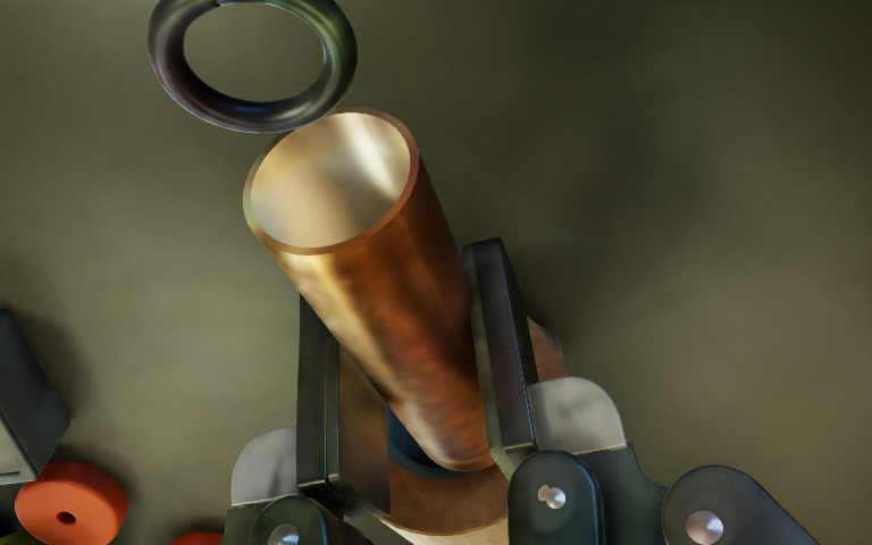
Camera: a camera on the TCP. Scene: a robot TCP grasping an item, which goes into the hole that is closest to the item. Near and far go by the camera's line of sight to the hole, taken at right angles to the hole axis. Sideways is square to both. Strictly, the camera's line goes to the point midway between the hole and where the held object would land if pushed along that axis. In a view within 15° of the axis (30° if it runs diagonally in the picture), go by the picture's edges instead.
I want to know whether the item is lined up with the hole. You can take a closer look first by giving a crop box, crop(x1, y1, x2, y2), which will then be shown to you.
crop(270, 165, 650, 545)
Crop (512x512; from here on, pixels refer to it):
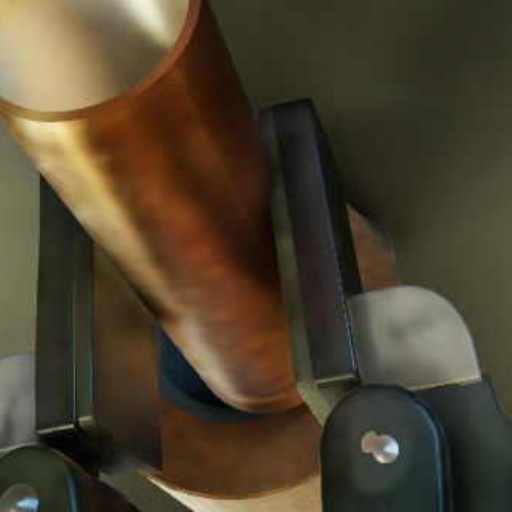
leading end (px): (266, 341)
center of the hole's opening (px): (234, 322)
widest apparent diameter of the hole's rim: 173 px
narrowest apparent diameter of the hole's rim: 161 px
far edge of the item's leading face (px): (233, 285)
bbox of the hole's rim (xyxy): [151, 242, 320, 408]
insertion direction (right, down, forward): [0.20, 0.46, 0.86]
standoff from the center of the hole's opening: 5 mm
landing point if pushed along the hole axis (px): (271, 350)
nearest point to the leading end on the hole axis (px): (229, 313)
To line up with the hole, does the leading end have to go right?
no
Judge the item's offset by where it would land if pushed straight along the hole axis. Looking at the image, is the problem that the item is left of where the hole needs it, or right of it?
It's right of it.
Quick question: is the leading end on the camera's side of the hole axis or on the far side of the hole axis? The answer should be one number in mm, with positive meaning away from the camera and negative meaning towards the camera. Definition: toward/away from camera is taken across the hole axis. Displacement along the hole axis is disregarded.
-7
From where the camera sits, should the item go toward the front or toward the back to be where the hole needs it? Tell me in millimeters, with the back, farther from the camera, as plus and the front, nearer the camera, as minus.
+7 mm
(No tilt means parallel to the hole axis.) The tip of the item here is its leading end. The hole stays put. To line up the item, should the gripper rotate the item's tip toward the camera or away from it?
Rotate the tip 4° away from the camera.
